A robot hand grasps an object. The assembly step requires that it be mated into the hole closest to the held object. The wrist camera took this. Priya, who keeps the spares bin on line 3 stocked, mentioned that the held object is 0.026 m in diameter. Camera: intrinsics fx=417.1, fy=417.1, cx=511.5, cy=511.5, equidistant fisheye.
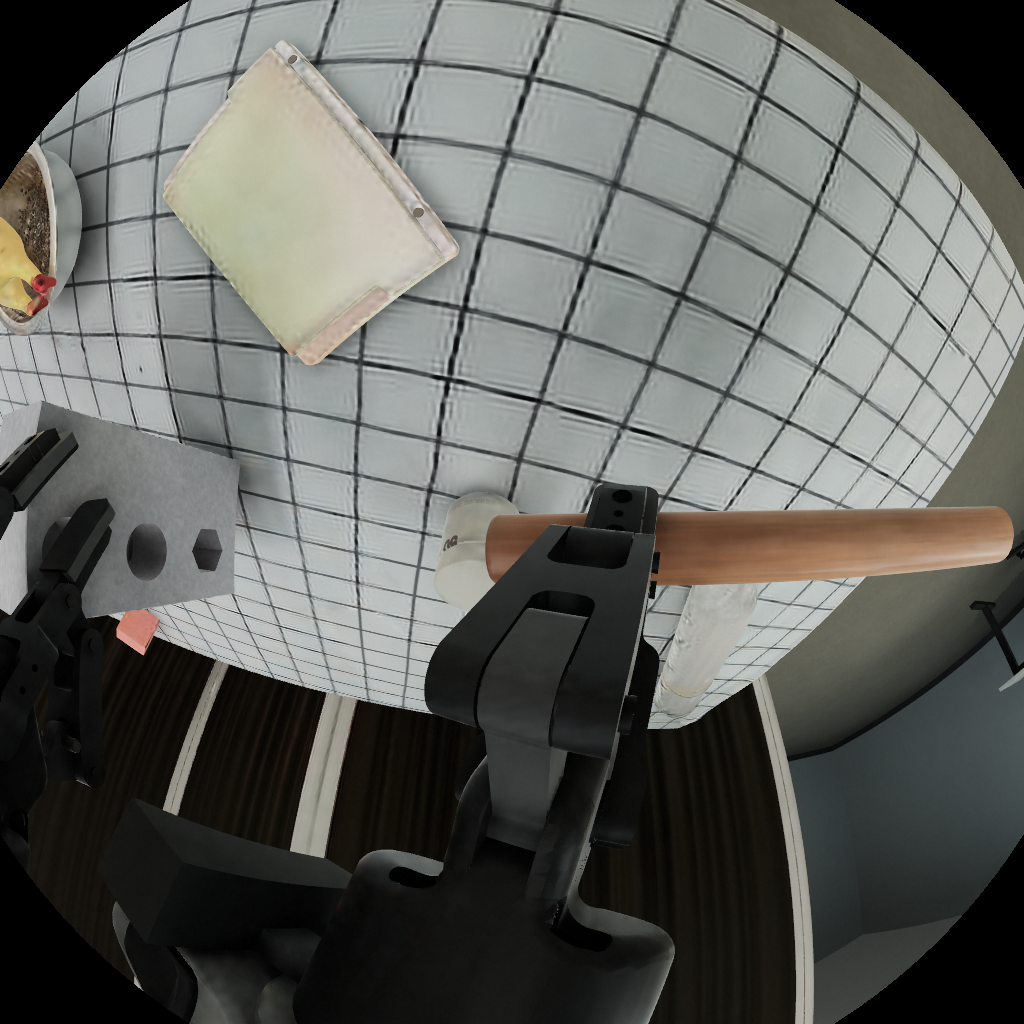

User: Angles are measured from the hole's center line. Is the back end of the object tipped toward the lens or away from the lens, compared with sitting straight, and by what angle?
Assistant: Toward the lens, 13°

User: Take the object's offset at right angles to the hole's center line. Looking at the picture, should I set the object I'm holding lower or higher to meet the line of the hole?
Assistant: lower

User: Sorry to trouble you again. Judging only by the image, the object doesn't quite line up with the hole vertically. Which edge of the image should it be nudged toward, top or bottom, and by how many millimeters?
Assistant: Bottom, 12.5 mm

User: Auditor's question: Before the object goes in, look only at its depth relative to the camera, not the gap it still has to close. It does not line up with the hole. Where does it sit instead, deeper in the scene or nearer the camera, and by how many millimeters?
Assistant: Deeper in the scene, 2.1 mm
